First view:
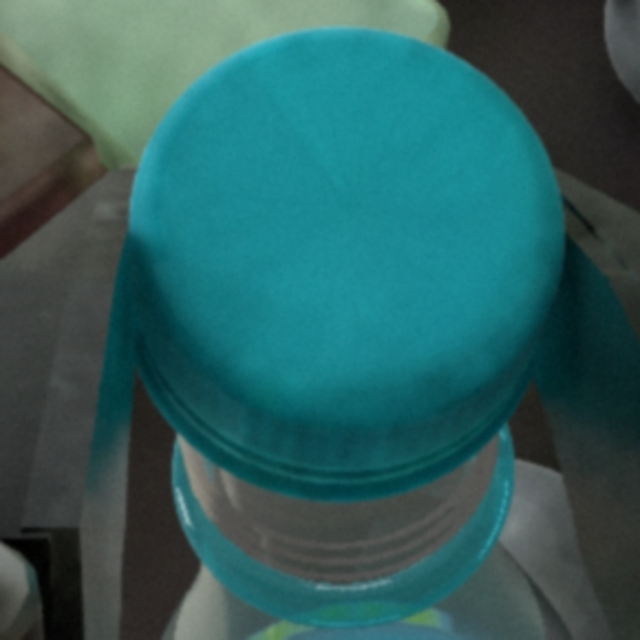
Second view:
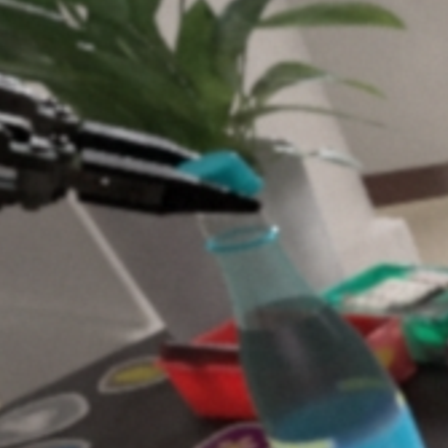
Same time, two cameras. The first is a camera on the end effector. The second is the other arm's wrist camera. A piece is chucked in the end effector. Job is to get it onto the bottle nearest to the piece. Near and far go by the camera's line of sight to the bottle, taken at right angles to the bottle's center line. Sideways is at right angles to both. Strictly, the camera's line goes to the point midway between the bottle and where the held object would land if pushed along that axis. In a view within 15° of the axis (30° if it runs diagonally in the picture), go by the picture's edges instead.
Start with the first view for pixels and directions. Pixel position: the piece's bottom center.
[334, 297]

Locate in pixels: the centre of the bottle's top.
[334, 370]

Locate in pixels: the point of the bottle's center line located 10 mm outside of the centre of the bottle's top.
[328, 301]

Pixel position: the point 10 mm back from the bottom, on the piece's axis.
[342, 248]

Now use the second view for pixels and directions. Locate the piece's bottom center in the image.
[228, 196]

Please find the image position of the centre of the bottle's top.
[227, 209]

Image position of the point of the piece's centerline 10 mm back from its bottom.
[212, 179]

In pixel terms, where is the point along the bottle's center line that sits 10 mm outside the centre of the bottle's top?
[217, 190]

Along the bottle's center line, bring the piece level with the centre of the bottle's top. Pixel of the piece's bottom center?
[234, 208]

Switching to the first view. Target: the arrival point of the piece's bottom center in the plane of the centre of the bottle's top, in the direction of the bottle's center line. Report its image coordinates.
[337, 339]

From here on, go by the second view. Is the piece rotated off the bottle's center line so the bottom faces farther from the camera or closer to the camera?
Farther

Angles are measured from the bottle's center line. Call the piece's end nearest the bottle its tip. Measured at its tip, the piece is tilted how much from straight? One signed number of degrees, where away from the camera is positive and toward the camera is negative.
+4.4°

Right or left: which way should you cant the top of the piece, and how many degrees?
Right, 13.3 degrees
